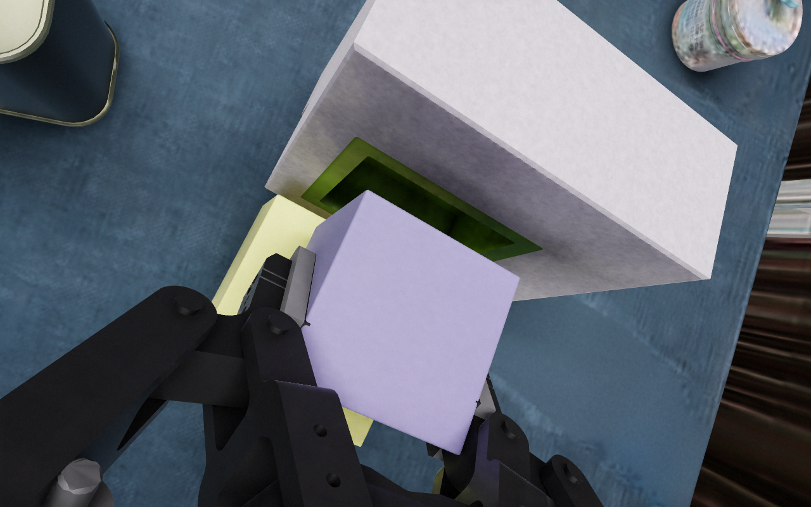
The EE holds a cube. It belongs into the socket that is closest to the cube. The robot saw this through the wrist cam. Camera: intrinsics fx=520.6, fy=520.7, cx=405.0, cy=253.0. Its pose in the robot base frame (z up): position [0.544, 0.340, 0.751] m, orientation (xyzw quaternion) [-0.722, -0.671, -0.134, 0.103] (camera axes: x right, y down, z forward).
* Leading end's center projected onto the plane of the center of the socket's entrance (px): (428, 203)
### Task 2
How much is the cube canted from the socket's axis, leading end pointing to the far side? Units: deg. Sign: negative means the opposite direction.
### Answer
0
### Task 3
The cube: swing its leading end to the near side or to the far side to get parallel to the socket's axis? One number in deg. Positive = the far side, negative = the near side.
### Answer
0
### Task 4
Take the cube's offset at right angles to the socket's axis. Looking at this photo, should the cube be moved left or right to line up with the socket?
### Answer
It should be moved left.
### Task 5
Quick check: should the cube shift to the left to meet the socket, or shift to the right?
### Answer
It should shift to the left.
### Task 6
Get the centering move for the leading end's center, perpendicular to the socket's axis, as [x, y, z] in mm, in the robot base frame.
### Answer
[4.9, 0.2, -20.0]
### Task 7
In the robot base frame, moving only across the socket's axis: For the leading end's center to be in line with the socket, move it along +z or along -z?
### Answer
-z
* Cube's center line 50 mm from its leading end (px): (343, 406)
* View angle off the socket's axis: 68°
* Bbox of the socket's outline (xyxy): [319, 155, 515, 265]
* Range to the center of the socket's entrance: 18.5 cm
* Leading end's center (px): (409, 249)
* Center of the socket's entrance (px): (408, 220)
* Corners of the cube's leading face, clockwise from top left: (316, 225), (367, 188), (521, 277), (438, 290)
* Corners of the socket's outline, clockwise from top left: (319, 201), (368, 155), (515, 243), (436, 265)
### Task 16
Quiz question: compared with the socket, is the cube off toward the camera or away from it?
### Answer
Toward it
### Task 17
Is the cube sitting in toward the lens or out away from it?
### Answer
in
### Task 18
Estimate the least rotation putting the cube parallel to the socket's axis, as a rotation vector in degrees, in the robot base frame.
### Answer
[0, 0, 0]
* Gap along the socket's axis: 17 mm
